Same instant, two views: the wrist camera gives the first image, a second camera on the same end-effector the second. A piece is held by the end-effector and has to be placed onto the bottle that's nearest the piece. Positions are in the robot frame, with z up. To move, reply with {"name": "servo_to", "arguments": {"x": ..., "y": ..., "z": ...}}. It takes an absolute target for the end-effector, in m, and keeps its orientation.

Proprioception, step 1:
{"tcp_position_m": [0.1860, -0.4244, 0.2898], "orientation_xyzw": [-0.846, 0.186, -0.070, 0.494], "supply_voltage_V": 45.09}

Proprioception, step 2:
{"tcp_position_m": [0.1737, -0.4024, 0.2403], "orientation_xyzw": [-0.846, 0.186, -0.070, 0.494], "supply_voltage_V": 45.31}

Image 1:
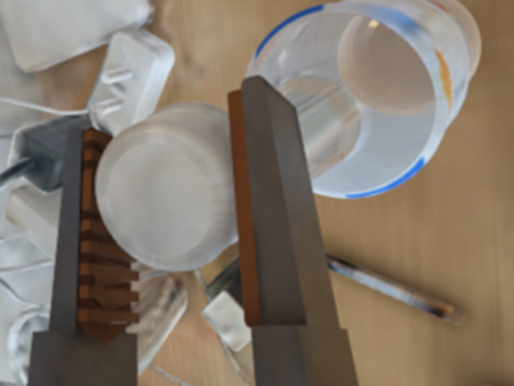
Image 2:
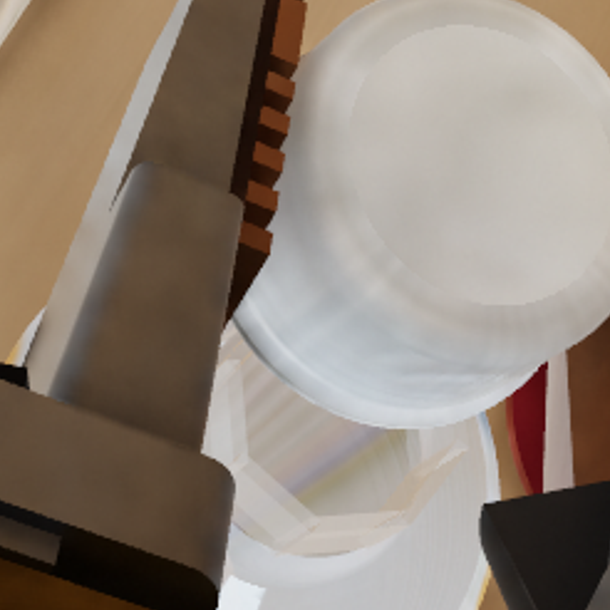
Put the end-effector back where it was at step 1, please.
{"name": "servo_to", "arguments": {"x": 0.1860, "y": -0.4244, "z": 0.2898}}
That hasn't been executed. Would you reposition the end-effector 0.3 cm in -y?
{"name": "servo_to", "arguments": {"x": 0.1737, "y": -0.4054, "z": 0.2403}}
